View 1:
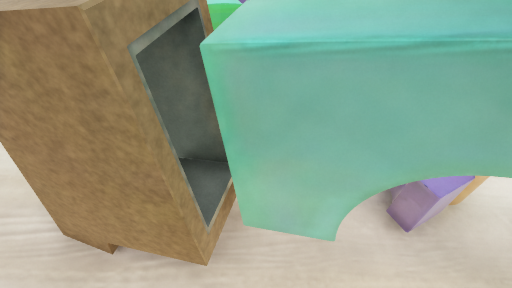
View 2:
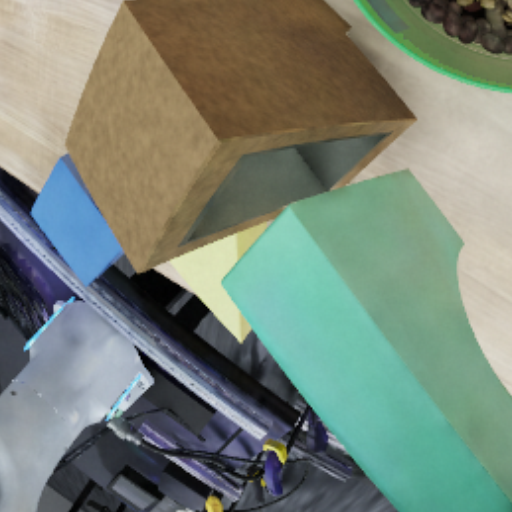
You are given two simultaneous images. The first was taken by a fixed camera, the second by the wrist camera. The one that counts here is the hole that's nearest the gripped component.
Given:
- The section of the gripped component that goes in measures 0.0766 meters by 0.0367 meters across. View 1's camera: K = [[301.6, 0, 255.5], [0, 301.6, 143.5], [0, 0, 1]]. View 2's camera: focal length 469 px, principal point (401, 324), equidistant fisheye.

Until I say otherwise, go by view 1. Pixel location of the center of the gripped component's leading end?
(243, 123)
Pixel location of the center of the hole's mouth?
(203, 128)
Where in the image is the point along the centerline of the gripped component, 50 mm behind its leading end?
(389, 135)
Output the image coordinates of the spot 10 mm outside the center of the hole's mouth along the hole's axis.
(227, 129)
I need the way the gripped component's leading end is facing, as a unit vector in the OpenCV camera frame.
[-0.95, -0.10, 0.29]
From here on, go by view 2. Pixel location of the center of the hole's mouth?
(297, 178)
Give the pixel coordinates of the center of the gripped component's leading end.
(324, 214)
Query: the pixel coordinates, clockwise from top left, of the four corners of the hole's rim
(248, 156), (388, 134), (327, 192), (187, 241)
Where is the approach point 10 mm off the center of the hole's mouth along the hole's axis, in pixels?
(314, 201)
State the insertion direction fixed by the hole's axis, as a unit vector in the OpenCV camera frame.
[-0.59, -0.80, -0.09]
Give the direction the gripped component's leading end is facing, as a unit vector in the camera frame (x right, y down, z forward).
[-0.60, -0.80, -0.10]
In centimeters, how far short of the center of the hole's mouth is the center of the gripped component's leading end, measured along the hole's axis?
1.6 cm
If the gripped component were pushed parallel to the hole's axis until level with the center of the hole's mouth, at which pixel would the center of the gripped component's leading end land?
(296, 176)
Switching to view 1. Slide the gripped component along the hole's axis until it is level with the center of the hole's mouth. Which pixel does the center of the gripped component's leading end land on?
(203, 120)
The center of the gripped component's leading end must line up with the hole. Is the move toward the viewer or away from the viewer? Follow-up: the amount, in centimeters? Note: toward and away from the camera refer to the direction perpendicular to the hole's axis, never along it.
0.0 cm
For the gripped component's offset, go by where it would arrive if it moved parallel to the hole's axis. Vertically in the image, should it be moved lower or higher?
Lower
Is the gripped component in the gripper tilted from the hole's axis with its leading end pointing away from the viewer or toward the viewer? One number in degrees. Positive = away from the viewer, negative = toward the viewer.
0
